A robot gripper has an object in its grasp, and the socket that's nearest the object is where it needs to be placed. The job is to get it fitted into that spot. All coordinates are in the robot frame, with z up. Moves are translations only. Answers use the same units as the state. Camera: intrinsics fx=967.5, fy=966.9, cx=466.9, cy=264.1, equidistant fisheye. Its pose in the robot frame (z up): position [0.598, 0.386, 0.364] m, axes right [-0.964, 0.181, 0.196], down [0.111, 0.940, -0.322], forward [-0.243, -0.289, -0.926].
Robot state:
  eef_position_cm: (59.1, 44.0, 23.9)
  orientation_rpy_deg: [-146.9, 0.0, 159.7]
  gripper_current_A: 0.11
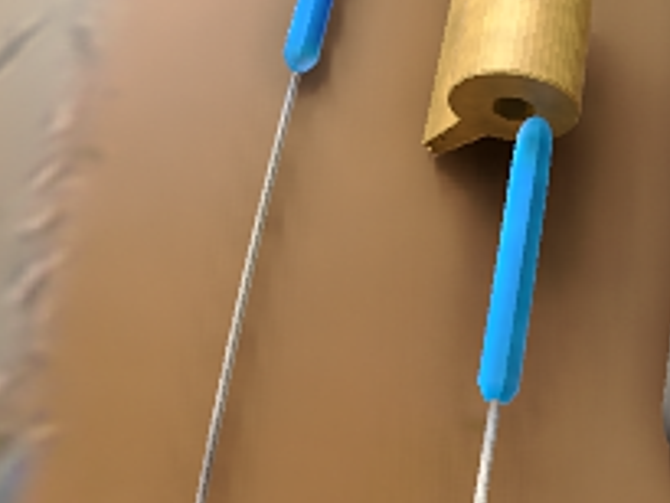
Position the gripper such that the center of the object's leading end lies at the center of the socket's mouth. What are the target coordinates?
(59.4, 43.7, 23.9)
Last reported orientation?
[-146.9, 0.0, 159.7]
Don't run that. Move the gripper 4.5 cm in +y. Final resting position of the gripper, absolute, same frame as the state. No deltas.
(59.1, 48.5, 23.9)
